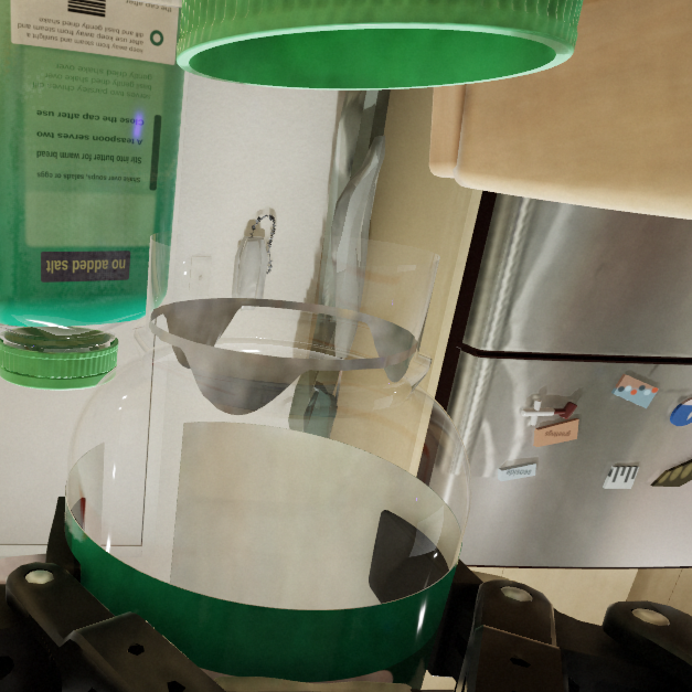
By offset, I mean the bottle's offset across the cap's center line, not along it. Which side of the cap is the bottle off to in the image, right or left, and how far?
Left, 7 mm

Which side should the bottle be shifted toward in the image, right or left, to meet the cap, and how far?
Right, 7 mm

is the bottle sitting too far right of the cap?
no
